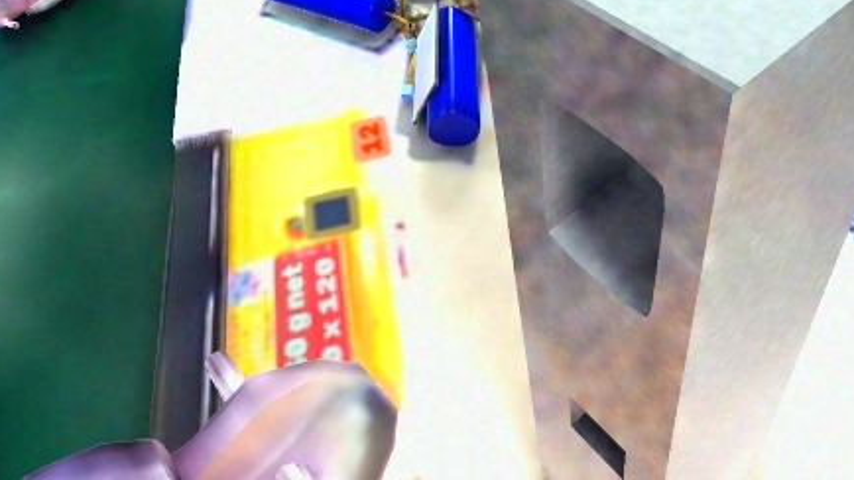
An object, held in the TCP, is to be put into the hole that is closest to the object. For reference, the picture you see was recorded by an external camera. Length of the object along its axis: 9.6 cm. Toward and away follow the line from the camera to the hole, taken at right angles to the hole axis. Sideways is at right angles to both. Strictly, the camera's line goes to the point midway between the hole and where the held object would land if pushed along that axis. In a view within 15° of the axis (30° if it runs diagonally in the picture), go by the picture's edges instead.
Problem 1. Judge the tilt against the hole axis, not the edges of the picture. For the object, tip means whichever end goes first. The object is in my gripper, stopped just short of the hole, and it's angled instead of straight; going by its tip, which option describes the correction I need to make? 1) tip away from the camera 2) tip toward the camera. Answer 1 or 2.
1
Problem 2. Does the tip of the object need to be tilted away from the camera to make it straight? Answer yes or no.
yes
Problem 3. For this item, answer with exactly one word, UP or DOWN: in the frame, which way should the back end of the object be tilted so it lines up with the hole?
UP
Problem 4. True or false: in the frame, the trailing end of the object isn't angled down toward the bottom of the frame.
False
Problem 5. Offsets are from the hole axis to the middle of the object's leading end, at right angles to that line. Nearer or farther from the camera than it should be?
nearer
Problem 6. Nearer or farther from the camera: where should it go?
farther
